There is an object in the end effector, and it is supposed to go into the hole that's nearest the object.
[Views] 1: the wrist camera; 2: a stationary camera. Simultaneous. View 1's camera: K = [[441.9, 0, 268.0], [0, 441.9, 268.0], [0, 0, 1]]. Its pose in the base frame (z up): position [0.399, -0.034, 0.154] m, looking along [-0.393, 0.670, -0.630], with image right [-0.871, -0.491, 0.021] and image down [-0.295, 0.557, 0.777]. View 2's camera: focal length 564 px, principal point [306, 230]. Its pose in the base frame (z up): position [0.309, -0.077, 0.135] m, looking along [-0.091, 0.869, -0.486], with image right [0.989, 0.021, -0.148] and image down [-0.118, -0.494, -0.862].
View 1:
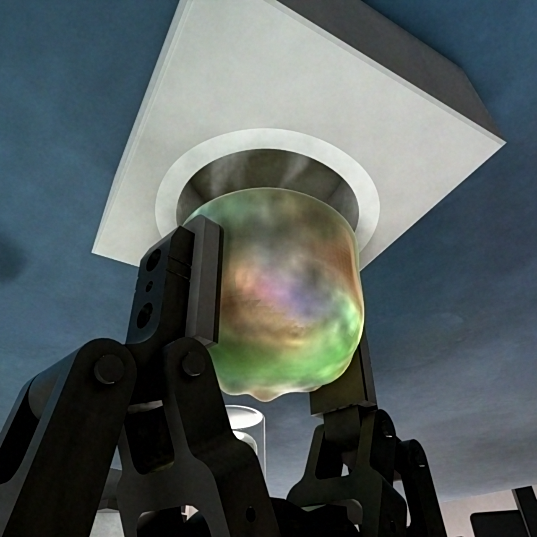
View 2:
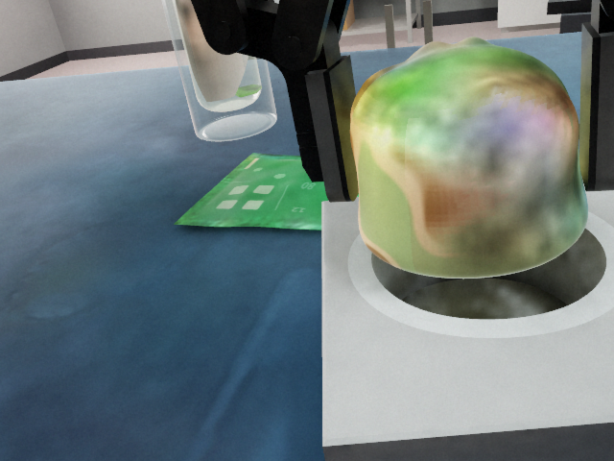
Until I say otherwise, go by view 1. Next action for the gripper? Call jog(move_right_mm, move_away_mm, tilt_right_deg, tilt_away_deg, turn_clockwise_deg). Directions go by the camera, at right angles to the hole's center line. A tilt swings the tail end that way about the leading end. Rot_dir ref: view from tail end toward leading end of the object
jog(0.8, -6.3, 0, -4, 0)
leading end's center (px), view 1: [265, 246]
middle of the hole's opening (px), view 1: [267, 223]
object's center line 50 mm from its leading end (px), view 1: [269, 384]
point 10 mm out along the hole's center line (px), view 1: [268, 244]
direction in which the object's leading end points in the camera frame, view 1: [-0.02, -0.82, 0.57]
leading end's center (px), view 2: [468, 226]
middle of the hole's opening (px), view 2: [482, 251]
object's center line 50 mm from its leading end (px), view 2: [456, 50]
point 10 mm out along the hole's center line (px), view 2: [482, 220]
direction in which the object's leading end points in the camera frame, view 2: [0.18, 0.89, 0.43]
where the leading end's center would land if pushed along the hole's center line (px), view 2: [468, 241]
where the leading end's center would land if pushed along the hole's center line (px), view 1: [265, 235]
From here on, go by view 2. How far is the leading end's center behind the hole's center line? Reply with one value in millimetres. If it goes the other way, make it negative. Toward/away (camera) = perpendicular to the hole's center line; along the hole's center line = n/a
5
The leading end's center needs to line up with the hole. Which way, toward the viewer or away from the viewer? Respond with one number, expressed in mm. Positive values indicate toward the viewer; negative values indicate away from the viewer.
5
